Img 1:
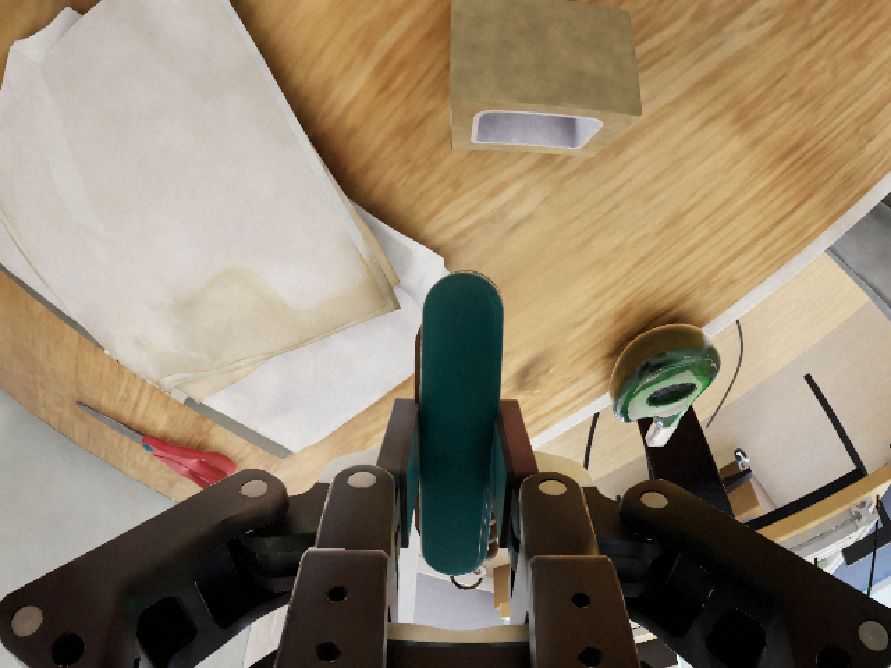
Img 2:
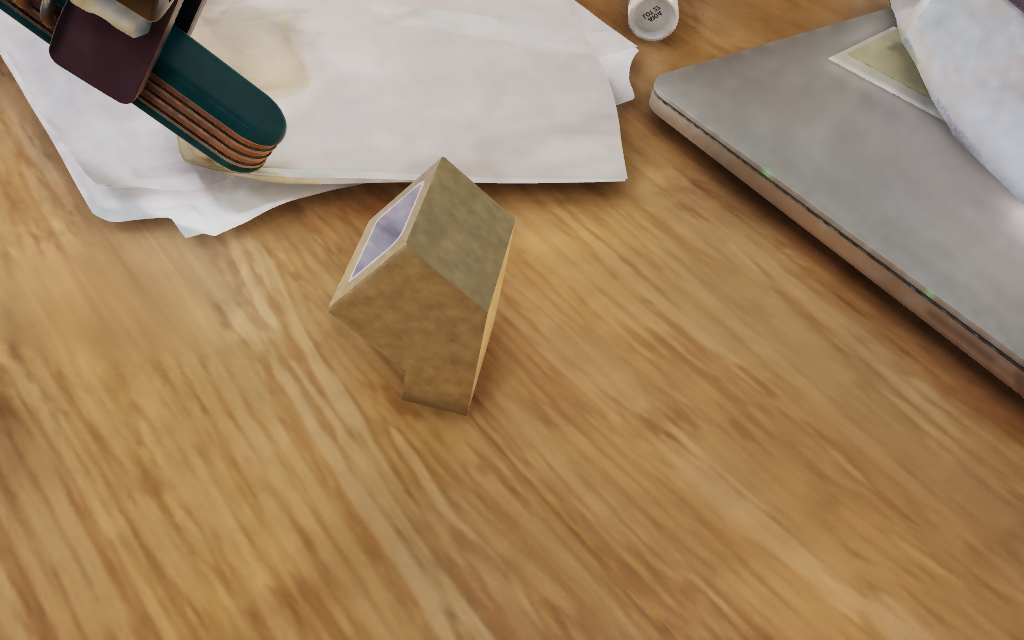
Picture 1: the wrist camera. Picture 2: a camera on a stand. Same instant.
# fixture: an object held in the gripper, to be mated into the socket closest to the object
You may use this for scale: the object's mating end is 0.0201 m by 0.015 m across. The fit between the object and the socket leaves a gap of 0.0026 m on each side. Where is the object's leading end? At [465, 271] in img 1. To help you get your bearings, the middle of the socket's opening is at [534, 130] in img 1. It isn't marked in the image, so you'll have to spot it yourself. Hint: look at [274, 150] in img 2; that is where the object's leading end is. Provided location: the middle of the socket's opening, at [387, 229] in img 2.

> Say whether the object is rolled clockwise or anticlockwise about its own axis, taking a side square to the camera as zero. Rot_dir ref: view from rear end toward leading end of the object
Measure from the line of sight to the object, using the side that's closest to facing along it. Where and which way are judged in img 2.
clockwise
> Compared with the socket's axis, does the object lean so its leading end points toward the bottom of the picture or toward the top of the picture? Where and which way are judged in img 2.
up
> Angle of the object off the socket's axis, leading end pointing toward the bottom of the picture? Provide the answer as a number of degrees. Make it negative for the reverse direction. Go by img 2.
-3.3
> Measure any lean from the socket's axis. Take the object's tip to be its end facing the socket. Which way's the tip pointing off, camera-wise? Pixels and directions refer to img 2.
Toward the camera.
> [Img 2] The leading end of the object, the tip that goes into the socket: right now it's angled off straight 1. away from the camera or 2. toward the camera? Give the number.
2
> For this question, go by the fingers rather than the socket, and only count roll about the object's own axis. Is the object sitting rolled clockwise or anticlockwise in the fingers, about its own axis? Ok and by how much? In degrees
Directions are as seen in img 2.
anticlockwise, 5.4°
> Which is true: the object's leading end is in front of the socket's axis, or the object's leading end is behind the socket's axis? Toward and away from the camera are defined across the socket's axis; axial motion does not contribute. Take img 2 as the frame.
behind
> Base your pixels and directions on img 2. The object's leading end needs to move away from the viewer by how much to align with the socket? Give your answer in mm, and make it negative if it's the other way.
-21.3
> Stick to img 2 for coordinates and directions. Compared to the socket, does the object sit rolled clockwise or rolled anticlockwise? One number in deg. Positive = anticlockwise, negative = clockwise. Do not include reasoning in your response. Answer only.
5.3
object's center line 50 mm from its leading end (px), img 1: [460, 454]
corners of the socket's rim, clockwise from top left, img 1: [480, 111], [602, 120], [576, 147], [475, 141]
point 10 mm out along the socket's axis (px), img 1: [534, 172]
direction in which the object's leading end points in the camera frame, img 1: [0.01, -0.98, -0.19]
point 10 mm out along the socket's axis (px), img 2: [357, 204]
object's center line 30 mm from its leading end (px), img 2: [175, 79]
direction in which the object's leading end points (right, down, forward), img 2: [0.77, 0.56, 0.32]
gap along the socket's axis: 31.9 mm
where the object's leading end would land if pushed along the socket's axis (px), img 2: [367, 226]
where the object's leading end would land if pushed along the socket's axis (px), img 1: [466, 148]
